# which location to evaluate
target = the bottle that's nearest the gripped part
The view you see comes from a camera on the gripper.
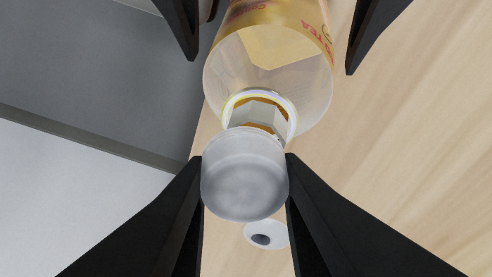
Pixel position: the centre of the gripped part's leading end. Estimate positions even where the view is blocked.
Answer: [243, 162]
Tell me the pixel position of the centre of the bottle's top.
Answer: [254, 144]
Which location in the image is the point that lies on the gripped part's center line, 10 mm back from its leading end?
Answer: [244, 180]
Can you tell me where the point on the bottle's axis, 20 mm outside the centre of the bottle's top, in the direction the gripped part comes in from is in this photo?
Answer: [245, 183]
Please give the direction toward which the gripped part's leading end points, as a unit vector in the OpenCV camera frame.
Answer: [-0.03, -0.53, 0.85]
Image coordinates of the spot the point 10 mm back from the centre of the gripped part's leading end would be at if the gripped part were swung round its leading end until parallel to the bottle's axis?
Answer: [238, 182]
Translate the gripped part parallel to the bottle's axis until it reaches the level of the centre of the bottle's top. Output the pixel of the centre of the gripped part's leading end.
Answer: [247, 145]
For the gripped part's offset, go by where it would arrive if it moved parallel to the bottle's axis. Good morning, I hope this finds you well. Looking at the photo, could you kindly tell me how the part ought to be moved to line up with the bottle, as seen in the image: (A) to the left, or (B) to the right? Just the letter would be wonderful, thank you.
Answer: B
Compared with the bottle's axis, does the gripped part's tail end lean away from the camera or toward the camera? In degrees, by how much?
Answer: toward, 7°
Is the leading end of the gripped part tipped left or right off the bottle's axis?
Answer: left
